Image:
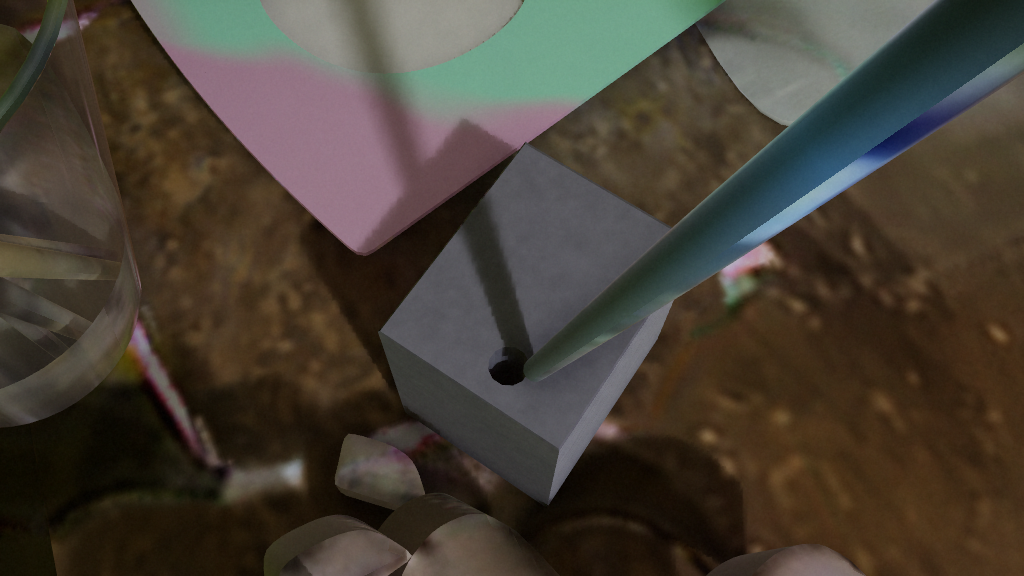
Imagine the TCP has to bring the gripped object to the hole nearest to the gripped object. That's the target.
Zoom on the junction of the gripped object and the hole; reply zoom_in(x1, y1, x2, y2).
zoom_in(450, 280, 610, 440)
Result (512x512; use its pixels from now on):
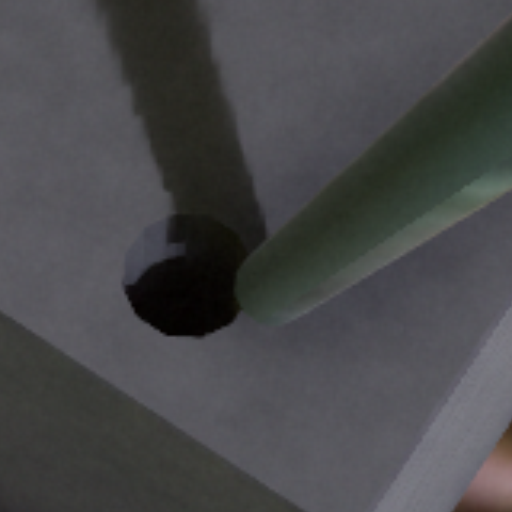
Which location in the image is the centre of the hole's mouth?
[187, 275]
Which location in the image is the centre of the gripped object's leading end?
[270, 288]
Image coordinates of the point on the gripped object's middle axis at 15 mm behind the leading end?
[384, 206]
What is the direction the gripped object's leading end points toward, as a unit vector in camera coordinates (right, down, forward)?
[-0.29, 0.30, 0.91]
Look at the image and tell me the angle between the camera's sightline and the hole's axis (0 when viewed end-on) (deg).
18
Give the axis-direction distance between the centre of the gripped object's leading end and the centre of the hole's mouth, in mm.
3.4
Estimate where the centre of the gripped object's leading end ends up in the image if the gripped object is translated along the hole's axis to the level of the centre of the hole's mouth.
[268, 311]
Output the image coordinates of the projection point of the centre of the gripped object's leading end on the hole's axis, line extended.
[188, 251]
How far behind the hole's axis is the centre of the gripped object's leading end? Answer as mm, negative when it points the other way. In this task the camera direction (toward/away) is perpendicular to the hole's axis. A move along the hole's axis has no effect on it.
-1.6
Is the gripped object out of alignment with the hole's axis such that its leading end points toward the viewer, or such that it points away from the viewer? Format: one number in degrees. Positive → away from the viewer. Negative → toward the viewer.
3
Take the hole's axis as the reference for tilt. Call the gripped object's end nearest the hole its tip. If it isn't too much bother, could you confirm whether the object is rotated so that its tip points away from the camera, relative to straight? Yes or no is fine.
Yes
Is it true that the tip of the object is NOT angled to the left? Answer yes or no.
no
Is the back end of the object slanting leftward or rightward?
It slants rightward.
